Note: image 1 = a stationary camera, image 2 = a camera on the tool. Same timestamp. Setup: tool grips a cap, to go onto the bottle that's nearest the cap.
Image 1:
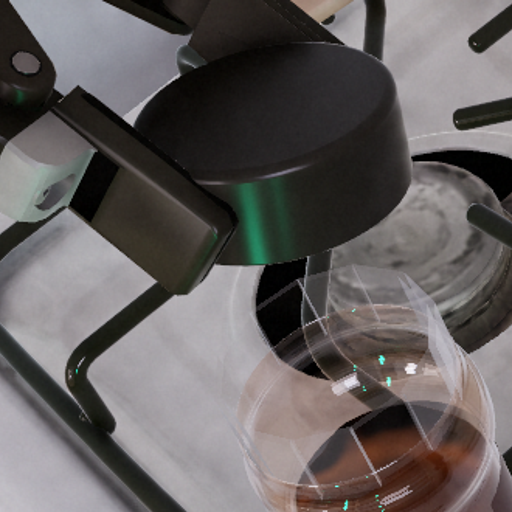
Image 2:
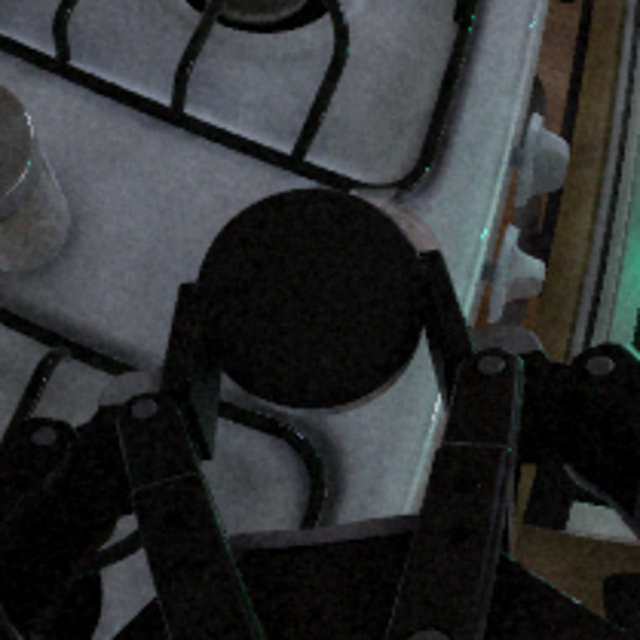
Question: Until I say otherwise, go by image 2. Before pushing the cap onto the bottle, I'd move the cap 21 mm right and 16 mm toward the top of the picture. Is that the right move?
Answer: Not yet. Swing the cap's rear end 13 degrees right and 3 degrees toward the bottom of the picture, pivoting on its leading end. Then make that move, and push it straight on.
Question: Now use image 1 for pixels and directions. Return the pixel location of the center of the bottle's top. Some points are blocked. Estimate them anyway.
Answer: x=322, y=351
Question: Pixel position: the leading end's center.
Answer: x=281, y=191
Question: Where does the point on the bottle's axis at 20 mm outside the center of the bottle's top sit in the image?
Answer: x=282, y=275
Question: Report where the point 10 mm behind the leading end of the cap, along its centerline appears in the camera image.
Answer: x=270, y=145
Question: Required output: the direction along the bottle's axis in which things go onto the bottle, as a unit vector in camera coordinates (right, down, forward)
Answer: [0.40, 0.69, 0.61]
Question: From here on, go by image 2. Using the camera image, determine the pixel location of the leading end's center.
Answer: x=315, y=311
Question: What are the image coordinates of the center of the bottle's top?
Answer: x=382, y=264
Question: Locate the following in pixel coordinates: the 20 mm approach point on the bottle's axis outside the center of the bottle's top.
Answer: x=402, y=246
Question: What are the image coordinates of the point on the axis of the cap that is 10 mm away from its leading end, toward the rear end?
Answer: x=312, y=302
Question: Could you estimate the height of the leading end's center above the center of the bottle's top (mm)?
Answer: 18
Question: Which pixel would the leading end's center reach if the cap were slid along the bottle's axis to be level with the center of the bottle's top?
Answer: x=304, y=322
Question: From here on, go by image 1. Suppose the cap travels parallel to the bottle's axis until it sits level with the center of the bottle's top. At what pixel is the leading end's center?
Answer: x=315, y=257
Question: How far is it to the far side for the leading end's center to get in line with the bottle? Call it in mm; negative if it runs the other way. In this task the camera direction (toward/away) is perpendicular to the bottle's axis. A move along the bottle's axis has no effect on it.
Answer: -25
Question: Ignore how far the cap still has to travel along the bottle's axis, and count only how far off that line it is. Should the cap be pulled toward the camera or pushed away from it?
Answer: pulled
